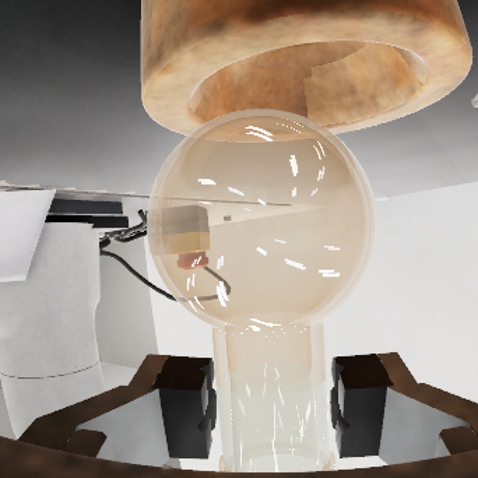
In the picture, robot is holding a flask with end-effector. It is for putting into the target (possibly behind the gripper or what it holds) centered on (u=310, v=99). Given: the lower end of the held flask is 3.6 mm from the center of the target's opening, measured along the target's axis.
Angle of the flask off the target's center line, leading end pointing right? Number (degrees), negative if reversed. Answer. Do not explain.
+4

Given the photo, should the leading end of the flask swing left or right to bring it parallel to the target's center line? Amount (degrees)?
left, 4°

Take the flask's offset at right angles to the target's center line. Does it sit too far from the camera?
No.

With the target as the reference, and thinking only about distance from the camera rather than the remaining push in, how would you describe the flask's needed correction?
Further from the camera

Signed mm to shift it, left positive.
-13 mm

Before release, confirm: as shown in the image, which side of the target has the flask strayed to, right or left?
Left

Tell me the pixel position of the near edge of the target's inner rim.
(313, 44)

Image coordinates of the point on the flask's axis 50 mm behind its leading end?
(268, 342)

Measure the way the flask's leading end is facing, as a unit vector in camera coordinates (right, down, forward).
[-0.05, -0.99, 0.14]

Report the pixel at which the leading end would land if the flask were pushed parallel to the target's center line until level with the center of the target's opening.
(255, 99)

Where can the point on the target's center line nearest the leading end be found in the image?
(312, 113)

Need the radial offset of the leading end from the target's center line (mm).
14 mm

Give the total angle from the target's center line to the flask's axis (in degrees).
4°
